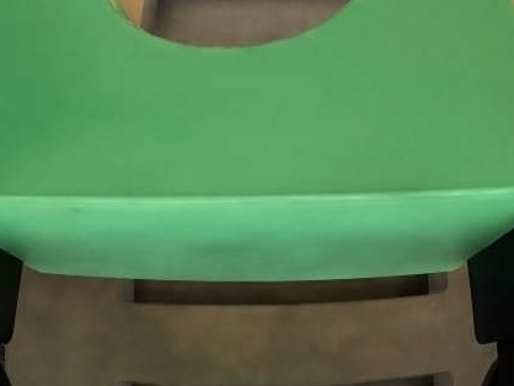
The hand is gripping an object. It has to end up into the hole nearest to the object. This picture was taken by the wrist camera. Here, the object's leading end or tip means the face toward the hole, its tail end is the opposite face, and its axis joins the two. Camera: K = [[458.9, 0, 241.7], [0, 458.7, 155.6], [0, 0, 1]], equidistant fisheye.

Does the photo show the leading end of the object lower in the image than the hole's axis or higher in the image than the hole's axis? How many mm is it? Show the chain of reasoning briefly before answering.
Leading end at [245, 176], hole at [281, 216]
Gap along the axis ≈ 24.2 mm
Pushed straight in, it lands at [251, 211]
Its miss has a component of 5.7 px toward the top of the picture
Scale that way ≈ 4.2 px/mm
Offset = 5.7 / 4.2 = 1.4 mm
=> 1.4 mm higher
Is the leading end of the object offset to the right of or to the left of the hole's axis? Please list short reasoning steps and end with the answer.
Leading end at [245, 176], hole at [281, 216]
Gap along the axis ≈ 24.2 mm
Pushed straight in, it lands at [251, 211]
Its miss has a component of 29.7 px to the left
Scale that way ≈ 4.35 px/mm
Offset = 29.7 / 4.35 = 6.8 mm
=> Left
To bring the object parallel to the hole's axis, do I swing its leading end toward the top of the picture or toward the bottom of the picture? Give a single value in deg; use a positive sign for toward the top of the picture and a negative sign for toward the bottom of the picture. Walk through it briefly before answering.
Leading end at [245, 176]
30 mm back along its center line: [230, 77]
If it were straight, that would be at [229, 95]
The difference has a component of 18.6 px toward the top of the picture
At about 7.04 px/mm, that's 18.6 / 7.04 = 2.6 mm
Its tail end leans asin(2.6 / 30) = 5° that way, so its leading end points toward the bottom of the picture
=> 5
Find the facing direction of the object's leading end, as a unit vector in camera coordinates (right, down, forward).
[0.06, 0.45, 0.89]
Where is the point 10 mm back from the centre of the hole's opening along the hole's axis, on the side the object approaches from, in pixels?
[281, 204]
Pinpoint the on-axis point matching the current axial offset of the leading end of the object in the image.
[283, 183]
